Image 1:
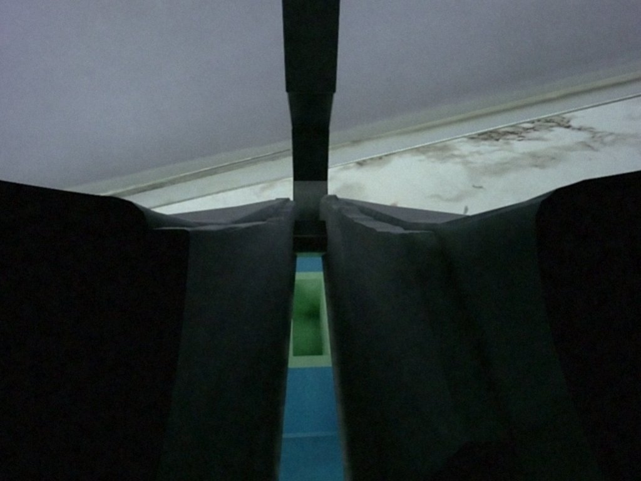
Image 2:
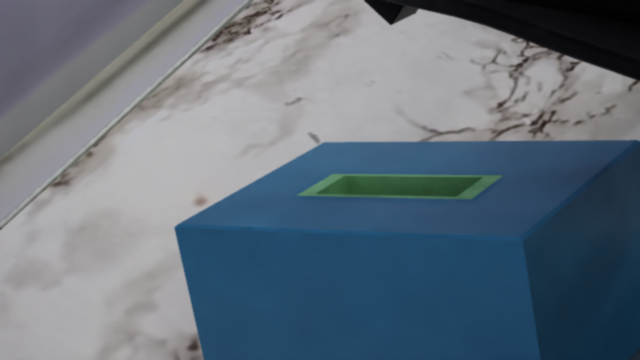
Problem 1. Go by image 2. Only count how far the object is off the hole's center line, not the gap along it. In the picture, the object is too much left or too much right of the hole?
Too much right

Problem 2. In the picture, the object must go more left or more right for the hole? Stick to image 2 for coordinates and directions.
More left

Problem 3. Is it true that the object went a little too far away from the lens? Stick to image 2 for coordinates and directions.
No
